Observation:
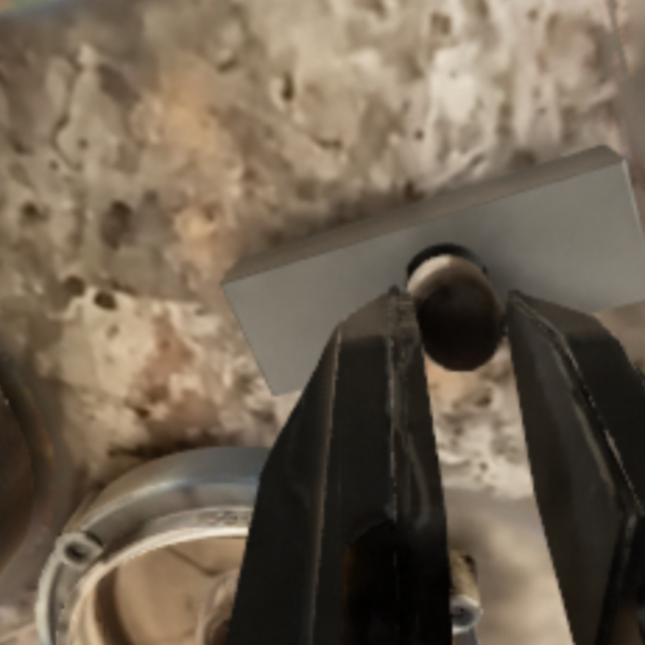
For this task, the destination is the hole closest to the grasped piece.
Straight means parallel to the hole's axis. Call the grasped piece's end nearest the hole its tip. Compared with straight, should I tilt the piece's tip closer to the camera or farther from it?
Closer to the camera.
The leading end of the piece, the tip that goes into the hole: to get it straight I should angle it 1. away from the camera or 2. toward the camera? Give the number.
2
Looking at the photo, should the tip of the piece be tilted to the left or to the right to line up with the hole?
To the right.
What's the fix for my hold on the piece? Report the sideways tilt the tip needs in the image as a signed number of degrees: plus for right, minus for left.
4°
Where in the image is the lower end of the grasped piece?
[448, 298]
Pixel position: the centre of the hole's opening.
[447, 286]
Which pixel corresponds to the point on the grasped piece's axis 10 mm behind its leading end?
[453, 314]
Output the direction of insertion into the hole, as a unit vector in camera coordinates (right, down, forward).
[0.08, -0.31, 0.95]
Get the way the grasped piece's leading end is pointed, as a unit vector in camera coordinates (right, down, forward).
[0.02, -0.14, 0.99]
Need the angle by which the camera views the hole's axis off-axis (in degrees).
25
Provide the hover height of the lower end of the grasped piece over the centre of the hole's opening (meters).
0.0036
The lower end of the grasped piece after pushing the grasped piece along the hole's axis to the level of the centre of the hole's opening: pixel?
[448, 290]
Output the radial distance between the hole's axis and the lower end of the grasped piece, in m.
0.0008
